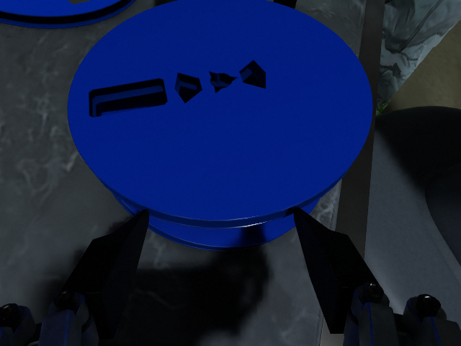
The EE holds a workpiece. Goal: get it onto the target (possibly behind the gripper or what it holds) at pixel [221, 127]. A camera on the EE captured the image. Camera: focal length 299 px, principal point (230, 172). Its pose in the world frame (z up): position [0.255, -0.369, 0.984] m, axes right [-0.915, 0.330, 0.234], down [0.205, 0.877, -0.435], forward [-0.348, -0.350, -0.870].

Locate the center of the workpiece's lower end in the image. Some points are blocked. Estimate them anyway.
(221, 94)

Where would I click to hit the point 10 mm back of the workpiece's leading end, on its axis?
(221, 82)

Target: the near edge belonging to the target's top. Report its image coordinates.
(184, 241)

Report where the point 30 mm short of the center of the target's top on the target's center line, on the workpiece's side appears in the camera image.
(231, 101)

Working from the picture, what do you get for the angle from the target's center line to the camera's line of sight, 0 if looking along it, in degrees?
37 degrees

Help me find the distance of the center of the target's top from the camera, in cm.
22.6 cm

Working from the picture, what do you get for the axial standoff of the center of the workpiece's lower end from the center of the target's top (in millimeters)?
36.7 mm

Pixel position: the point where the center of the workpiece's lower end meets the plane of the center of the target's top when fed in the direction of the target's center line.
(211, 127)

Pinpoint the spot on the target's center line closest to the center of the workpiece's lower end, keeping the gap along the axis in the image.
(233, 95)

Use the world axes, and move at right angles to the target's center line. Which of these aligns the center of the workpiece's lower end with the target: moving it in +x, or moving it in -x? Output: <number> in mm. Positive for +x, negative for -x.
-8.0

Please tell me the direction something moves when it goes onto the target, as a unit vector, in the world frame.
[0.00, 0.00, -1.00]

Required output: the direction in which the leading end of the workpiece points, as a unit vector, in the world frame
[-0.20, 0.13, -0.97]

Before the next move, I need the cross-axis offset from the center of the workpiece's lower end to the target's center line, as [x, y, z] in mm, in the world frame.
[-8.0, 1.7, 0.0]

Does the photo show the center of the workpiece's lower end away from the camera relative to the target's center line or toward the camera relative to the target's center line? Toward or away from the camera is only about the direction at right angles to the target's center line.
toward

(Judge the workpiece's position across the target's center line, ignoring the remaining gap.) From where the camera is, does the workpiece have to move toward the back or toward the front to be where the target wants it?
back

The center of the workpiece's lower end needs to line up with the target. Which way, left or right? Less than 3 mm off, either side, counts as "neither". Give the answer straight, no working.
right

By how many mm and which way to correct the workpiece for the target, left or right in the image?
7.6 mm right
